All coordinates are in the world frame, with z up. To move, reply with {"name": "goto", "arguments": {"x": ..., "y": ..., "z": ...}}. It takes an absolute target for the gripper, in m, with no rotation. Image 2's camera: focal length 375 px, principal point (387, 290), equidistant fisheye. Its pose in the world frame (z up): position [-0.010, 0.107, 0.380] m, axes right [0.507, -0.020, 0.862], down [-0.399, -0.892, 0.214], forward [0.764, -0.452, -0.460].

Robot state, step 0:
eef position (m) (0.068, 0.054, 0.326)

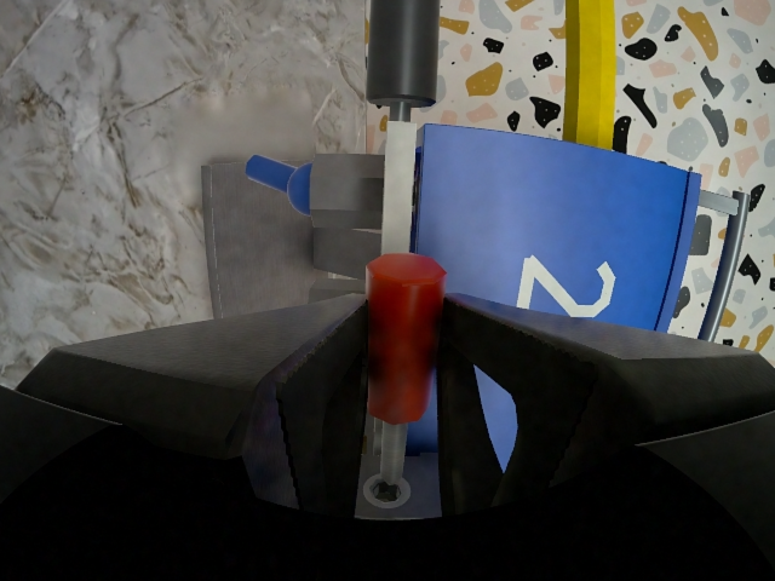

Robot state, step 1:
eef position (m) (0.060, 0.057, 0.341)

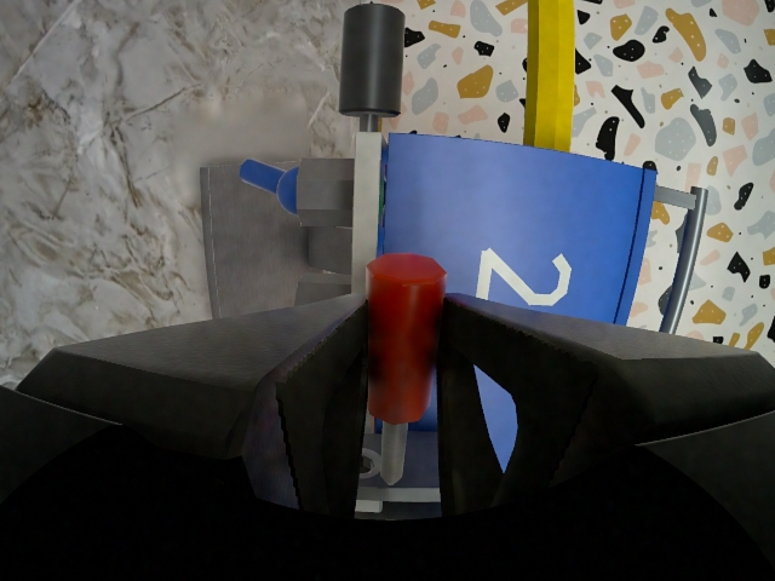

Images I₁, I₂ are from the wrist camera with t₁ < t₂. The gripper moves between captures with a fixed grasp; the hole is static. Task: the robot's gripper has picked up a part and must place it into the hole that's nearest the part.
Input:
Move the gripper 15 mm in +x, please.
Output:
{"name": "goto", "arguments": {"x": 0.075, "y": 0.057, "z": 0.341}}
